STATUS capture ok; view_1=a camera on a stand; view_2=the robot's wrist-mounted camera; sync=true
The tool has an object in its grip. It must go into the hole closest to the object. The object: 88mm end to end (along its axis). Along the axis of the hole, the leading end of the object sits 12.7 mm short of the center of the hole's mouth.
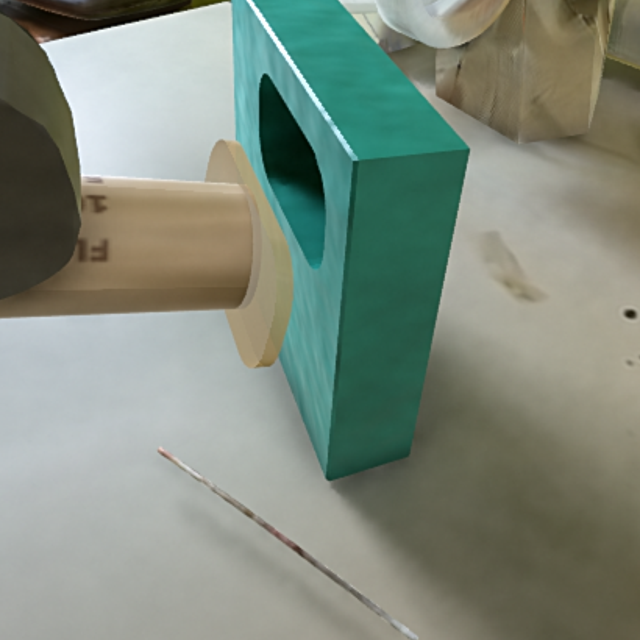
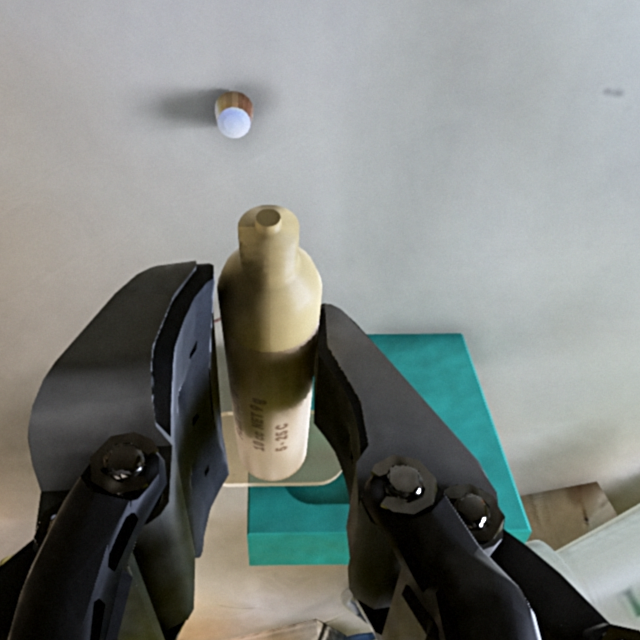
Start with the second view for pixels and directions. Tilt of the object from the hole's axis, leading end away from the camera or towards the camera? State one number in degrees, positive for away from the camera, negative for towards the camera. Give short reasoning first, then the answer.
If it were straight, the object would be seen about 35° from end-on
It's seen about 23° from end-on
Its back end leans 35 - 23 = 12° towards the camera, so its leading end points away from the camera
Final answer: +12

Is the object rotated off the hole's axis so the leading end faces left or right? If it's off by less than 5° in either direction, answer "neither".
neither

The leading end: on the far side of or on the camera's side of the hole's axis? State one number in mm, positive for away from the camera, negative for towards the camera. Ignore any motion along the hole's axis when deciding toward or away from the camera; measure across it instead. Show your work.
The second view: leading end at [271, 449], hole at [355, 466]
The first view: leading end at [248, 246], hole at [288, 167]
Let g be the gap along the axis, d the offset away from the second view's camera, and s the offset to the right in the second view
s ≈ -23.2 mm
In the second view it looks 0.6 mm out along the axis: 0.56 g + 0.82 d + 0.09 s = 0.6
In the first view it looks 7.3 mm out along the axis: 0.97 g + 0.15 d + 0.18 s = 7.3
Solving: g = 12.7 mm, d = -5.4 mm
Final answer: -5.4
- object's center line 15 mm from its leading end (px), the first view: [137, 245]
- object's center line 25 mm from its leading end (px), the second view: [271, 406]
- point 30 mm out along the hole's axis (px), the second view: [364, 399]
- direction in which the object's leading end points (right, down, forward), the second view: [0.02, 0.58, 0.81]
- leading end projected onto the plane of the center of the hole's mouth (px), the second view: [272, 475]
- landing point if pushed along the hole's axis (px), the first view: [330, 234]

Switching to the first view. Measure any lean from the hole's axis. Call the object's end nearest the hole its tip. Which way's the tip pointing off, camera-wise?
Away from the camera.

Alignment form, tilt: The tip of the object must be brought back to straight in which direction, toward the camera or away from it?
The tip must be brought back 7° toward the camera.

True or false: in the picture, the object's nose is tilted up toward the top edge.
False

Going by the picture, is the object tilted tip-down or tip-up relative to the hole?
tip-down
